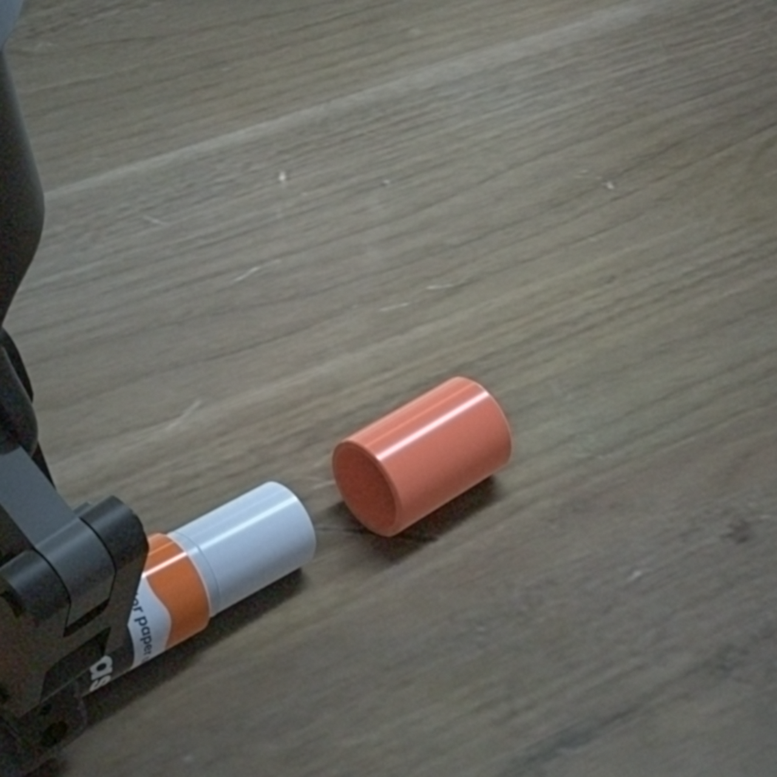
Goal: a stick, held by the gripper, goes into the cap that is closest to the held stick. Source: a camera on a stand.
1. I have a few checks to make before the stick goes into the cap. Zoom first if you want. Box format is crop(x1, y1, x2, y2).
crop(120, 320, 560, 760)
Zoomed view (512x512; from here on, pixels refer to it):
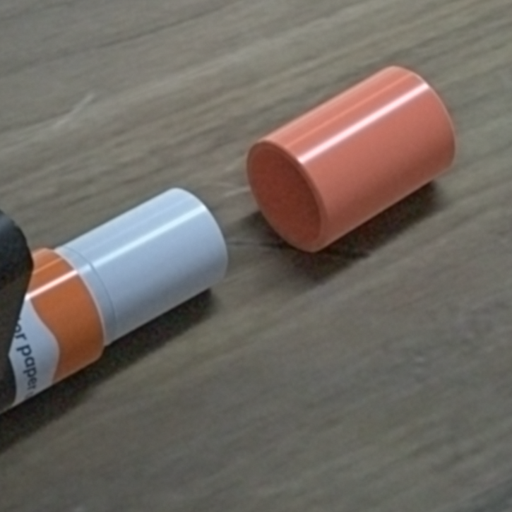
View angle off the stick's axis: 61°
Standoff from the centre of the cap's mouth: 19 mm
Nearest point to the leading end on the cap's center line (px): (211, 241)
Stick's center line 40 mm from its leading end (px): (31, 323)
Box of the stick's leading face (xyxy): [162, 187, 228, 282]
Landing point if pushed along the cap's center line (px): (269, 191)
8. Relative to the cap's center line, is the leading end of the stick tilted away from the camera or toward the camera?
Away
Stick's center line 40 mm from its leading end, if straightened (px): (31, 331)
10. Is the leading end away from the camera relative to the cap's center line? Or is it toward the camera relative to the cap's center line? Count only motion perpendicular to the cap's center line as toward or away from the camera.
Away
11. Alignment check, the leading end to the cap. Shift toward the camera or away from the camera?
Toward
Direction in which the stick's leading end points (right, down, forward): [0.75, -0.38, 0.54]
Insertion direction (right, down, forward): [0.75, -0.43, 0.50]
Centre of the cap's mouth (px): (285, 196)
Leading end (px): (194, 235)
